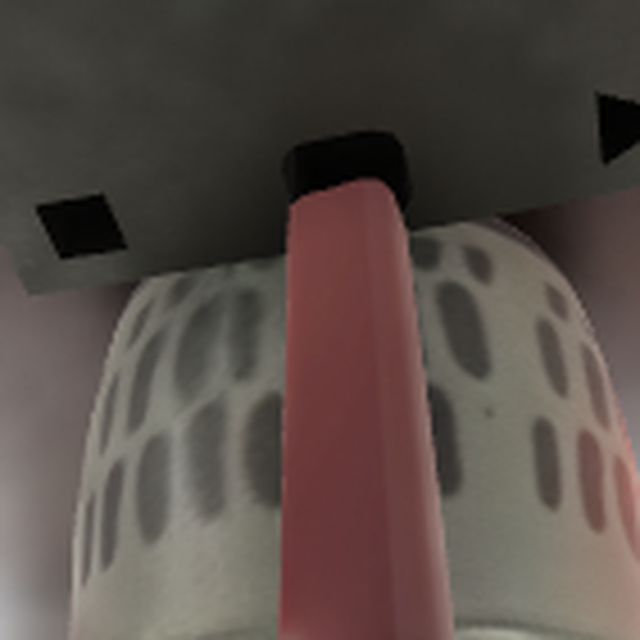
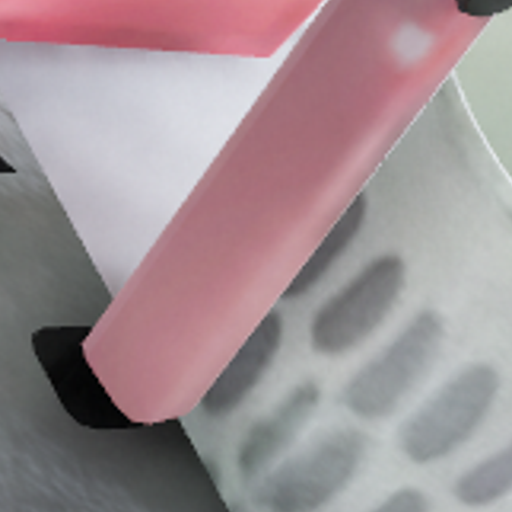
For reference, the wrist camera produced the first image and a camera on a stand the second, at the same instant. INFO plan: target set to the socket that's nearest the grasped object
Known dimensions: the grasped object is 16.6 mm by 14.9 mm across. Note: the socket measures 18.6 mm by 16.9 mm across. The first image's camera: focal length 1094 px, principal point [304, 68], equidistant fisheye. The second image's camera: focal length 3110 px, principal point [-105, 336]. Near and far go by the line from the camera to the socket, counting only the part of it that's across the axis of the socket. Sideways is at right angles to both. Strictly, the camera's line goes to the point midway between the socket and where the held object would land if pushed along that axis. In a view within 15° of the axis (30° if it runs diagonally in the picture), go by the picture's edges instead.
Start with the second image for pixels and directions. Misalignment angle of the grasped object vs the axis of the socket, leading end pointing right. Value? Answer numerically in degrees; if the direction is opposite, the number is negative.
+3.9
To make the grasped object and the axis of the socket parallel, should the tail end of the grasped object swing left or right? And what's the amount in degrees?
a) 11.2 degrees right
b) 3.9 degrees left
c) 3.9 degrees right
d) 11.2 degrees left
c
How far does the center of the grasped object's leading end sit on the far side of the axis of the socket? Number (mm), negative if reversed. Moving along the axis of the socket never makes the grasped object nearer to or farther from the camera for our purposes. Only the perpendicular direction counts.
+5
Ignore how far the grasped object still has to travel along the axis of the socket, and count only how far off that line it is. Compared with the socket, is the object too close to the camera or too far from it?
Too far
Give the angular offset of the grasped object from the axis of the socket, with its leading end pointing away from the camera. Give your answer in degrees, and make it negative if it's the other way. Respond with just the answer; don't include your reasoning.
+5.0
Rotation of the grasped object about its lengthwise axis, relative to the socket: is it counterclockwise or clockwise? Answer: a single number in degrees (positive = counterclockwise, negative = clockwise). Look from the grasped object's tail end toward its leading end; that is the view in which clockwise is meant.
+6.1
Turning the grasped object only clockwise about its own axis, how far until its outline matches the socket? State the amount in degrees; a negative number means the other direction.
+6.1
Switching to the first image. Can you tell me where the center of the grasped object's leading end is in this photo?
[347, 225]
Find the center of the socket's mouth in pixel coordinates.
[347, 180]
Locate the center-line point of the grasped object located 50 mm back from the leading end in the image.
[359, 467]
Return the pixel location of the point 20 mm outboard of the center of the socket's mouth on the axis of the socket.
[353, 271]
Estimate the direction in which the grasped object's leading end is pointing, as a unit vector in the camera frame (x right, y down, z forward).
[0.00, -0.45, 0.89]
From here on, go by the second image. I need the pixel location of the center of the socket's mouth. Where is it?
[91, 377]
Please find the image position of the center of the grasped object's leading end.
[139, 374]
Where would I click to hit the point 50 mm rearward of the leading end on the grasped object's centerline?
[304, 151]
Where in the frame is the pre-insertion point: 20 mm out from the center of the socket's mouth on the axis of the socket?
[165, 292]
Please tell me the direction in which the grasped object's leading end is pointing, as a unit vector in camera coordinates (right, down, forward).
[-0.40, 0.61, 0.68]
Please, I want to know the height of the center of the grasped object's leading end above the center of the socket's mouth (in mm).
2 mm
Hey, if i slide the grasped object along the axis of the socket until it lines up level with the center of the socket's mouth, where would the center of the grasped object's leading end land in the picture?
[130, 384]
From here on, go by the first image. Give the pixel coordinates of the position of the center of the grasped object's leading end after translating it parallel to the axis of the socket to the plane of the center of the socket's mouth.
[347, 215]
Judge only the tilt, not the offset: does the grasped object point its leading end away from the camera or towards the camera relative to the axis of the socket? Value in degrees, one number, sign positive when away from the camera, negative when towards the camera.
+6.3
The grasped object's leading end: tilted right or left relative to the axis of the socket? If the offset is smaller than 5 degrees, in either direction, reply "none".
none
